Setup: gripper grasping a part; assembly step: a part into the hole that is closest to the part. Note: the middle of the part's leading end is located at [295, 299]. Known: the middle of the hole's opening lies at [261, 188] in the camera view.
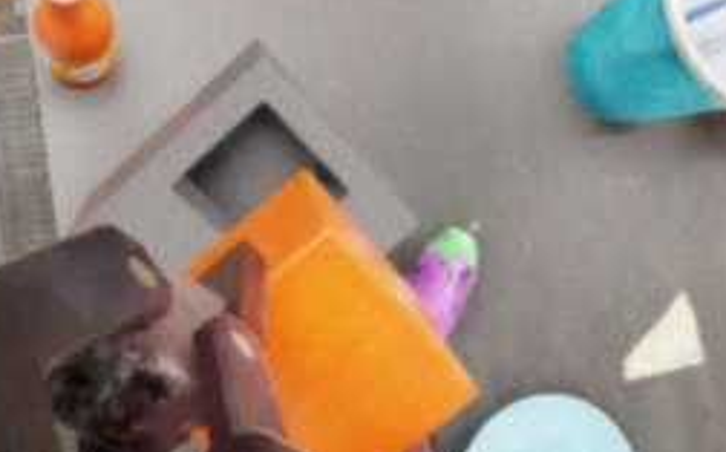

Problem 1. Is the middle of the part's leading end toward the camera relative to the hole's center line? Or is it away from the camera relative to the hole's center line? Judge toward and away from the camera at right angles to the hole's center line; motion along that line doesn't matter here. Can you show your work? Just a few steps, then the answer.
Leading end at [295, 299], hole at [261, 188]
Gap along the axis ≈ 112.4 mm
Pushed straight in, it lands at [272, 165]
Its miss has a component of 21.3 px toward the camera
Scale that way ≈ 2.6 px/mm
Offset = 21.3 / 2.6 = 8.2 mm
Final answer: Toward

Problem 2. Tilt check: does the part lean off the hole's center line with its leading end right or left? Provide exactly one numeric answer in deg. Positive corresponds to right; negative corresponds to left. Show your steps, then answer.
Leading end at [295, 299]
30 mm back along its center line: [308, 355]
If it were straight, that would be at [306, 362]
The difference has a component of 2.7 px right
At about 4.9 px/mm, that's 2.7 / 4.9 = 0.6 mm
Its back end leans asin(0.6 / 30) = 1° that way, so its leading end points left
Final answer: -1

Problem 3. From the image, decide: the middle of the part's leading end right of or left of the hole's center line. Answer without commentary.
Right

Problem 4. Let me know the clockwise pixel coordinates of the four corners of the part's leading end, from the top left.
[155, 293], [305, 165], [428, 304], [286, 423]

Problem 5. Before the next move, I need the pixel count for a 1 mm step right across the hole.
2.7

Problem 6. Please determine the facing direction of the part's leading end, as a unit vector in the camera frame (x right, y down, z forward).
[-0.12, -0.22, 0.97]

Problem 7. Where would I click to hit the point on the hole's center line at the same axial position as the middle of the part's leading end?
[278, 333]
